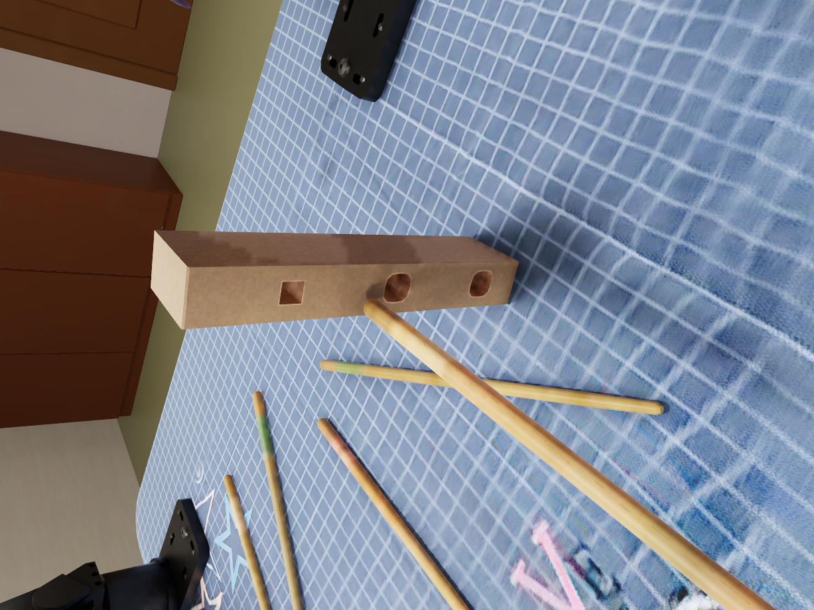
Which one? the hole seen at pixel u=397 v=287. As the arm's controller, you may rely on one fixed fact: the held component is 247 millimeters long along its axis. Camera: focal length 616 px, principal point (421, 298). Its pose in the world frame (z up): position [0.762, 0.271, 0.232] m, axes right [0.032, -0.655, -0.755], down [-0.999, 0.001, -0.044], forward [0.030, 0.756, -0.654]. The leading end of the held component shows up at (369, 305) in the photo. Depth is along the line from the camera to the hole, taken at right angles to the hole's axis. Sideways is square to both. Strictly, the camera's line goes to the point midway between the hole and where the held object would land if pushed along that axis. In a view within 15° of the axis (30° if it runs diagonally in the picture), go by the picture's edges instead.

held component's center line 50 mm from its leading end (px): (445, 366)
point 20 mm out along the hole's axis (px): (425, 307)
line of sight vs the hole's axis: 42.6°
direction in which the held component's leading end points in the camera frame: [-0.57, -0.40, 0.72]
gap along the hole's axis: 8.3 mm
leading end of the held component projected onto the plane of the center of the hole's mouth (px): (358, 296)
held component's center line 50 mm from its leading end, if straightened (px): (448, 364)
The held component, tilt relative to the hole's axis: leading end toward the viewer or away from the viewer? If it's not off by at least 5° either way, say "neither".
neither
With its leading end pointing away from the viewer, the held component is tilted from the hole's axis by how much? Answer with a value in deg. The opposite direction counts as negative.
0.8
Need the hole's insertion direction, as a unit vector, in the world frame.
[0.39, 0.92, 0.00]
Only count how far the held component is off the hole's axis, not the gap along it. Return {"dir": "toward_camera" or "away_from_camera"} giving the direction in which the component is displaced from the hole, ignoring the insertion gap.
{"dir": "toward_camera"}
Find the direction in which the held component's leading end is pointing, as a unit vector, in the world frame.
[0.40, 0.92, -0.02]
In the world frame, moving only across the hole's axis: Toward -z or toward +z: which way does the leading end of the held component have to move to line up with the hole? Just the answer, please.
-z
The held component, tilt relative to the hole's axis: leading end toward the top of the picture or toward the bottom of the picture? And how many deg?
up, 1.0°
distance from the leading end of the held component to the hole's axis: 19.1 mm
